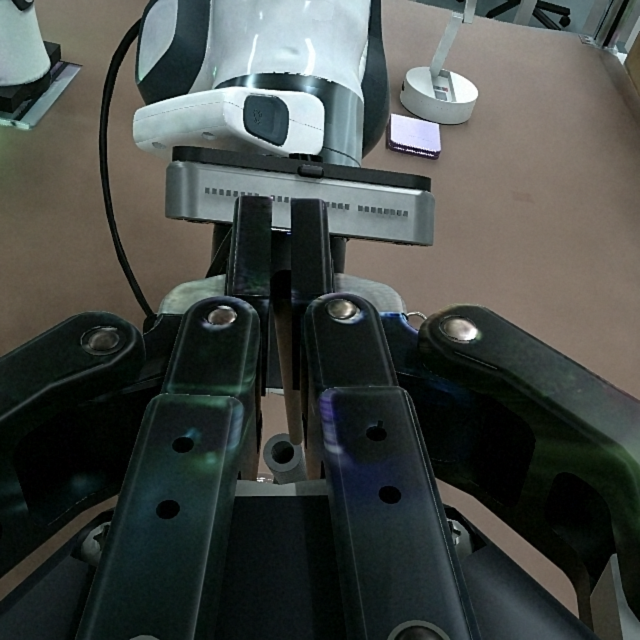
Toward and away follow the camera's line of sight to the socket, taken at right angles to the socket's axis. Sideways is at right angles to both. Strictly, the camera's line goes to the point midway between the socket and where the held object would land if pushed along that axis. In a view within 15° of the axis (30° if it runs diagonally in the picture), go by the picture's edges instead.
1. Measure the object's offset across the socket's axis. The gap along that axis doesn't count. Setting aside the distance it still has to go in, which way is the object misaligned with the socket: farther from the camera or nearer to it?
Nearer

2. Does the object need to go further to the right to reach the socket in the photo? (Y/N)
N

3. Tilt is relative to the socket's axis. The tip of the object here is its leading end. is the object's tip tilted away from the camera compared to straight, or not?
yes

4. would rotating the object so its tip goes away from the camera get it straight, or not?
no

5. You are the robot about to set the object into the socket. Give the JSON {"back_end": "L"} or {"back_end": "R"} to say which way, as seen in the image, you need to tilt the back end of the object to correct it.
{"back_end": "L"}
